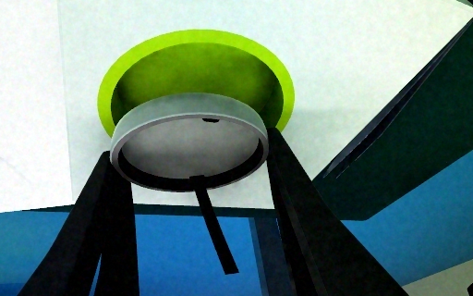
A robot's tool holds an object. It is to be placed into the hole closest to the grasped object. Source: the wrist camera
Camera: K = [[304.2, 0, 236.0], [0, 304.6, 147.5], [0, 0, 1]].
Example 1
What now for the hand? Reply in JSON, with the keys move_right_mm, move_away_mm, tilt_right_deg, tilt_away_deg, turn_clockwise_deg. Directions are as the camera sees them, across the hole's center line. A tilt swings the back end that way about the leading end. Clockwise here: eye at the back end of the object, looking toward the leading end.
{"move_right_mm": 3.5, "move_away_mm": -4.7, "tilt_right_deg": 0, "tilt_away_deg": -7, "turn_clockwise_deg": 0}
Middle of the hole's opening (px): [201, 116]
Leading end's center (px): [191, 137]
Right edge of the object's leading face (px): [261, 131]
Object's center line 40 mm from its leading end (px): [201, 266]
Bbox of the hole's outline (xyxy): [111, 42, 283, 165]
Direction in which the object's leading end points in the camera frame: [-0.14, -0.85, 0.51]
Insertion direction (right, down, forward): [-0.14, -0.79, 0.60]
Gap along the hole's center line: 4 mm
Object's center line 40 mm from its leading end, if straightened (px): [200, 261]
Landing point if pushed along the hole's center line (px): [191, 127]
